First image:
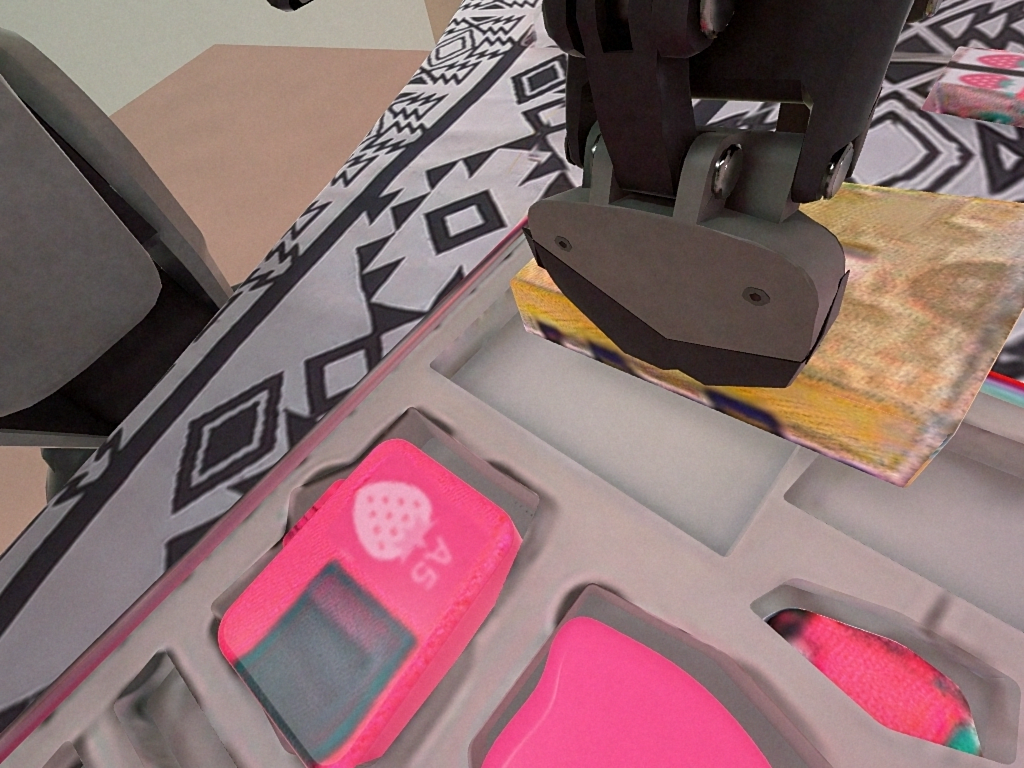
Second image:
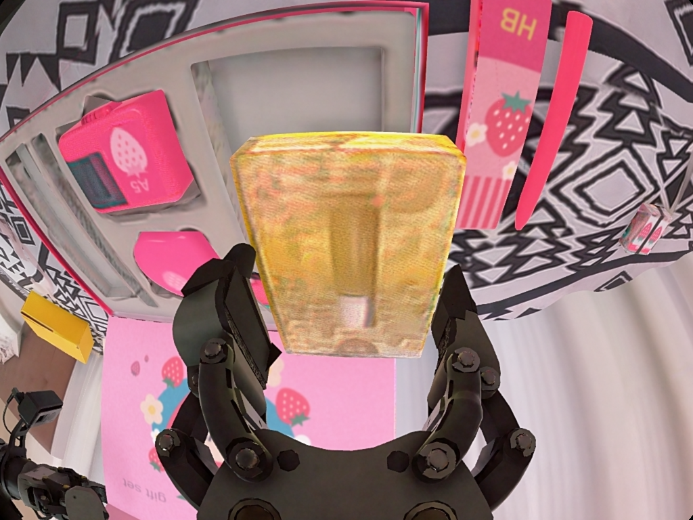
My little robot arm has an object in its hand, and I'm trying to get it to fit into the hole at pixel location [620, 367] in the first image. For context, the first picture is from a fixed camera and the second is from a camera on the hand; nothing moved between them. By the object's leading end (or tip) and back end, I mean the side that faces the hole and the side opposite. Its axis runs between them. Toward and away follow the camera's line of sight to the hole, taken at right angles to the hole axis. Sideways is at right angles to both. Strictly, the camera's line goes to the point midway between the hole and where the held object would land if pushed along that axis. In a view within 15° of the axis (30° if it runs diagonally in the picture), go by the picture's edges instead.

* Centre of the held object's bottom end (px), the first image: (739, 309)
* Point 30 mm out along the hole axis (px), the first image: (624, 315)
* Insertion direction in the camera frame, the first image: [0.16, 0.53, 0.83]
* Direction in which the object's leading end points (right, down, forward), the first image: [0.26, 0.61, 0.75]
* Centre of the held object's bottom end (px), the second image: (352, 254)
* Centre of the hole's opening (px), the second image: (300, 179)
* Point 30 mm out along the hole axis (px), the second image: (290, 219)
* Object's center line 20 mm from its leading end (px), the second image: (351, 283)
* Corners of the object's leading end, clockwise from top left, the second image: (248, 137), (449, 132), (415, 326), (292, 328)
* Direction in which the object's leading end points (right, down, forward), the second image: [0.02, -0.65, 0.76]
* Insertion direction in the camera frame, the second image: [0.03, -0.75, 0.66]
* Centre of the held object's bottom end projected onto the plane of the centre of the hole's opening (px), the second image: (352, 220)
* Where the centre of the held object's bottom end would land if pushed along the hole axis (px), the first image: (722, 354)

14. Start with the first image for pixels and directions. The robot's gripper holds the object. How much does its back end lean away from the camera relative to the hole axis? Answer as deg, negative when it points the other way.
+4

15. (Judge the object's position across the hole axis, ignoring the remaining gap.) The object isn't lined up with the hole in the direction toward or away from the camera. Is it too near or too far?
Too far

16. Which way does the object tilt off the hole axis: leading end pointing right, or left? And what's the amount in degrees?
Right, 8°

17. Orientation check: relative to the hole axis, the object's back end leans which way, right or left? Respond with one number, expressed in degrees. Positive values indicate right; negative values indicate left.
-8

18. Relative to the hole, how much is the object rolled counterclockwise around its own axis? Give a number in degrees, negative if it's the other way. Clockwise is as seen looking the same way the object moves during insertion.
0
